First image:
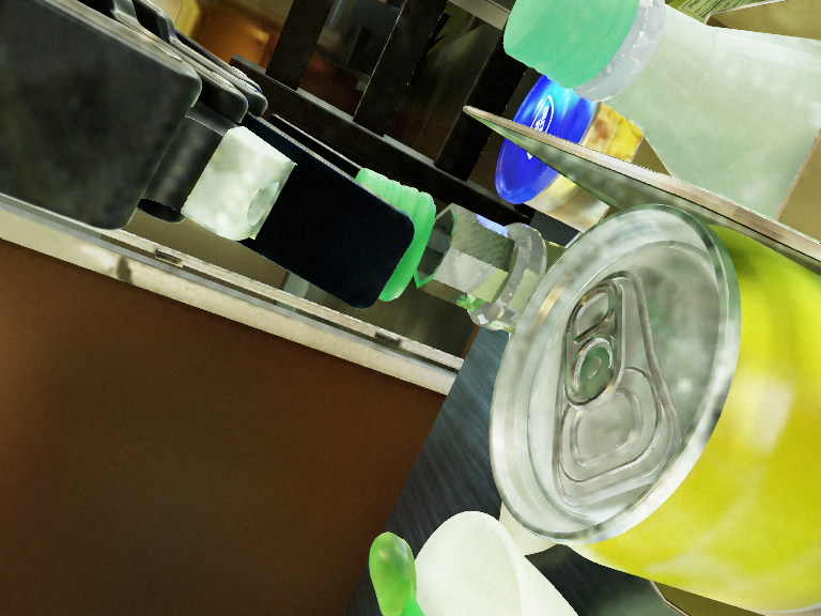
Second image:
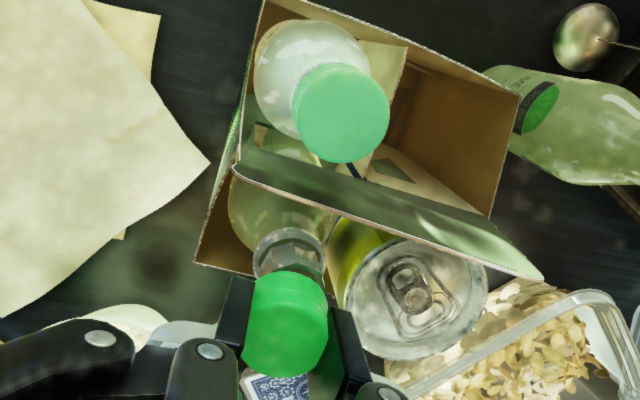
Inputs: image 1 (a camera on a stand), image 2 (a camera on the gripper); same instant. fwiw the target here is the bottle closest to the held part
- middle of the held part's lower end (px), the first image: (414, 251)
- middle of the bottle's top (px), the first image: (434, 245)
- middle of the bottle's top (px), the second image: (293, 291)
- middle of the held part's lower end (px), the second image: (285, 304)
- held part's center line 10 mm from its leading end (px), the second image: (283, 325)
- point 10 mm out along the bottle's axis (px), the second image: (296, 310)
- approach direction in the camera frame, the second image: [-0.13, -0.37, 0.92]
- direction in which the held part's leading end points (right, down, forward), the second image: [-0.02, -0.37, 0.93]
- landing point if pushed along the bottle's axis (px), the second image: (284, 298)
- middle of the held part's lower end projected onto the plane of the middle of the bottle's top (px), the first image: (426, 256)
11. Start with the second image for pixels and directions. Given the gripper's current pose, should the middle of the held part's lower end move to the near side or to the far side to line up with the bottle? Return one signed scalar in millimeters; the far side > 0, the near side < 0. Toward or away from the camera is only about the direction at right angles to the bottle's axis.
-2
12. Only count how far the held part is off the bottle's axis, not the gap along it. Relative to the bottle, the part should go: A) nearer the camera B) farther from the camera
A
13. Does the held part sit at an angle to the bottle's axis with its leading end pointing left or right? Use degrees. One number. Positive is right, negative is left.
6
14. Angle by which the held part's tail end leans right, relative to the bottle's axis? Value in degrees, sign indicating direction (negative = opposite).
-6
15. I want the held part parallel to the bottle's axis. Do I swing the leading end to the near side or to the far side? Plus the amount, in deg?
1° to the near side
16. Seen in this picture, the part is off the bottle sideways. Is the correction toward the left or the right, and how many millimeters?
Toward the right, 3 mm
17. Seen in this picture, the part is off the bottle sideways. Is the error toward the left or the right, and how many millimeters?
Toward the left, 3 mm
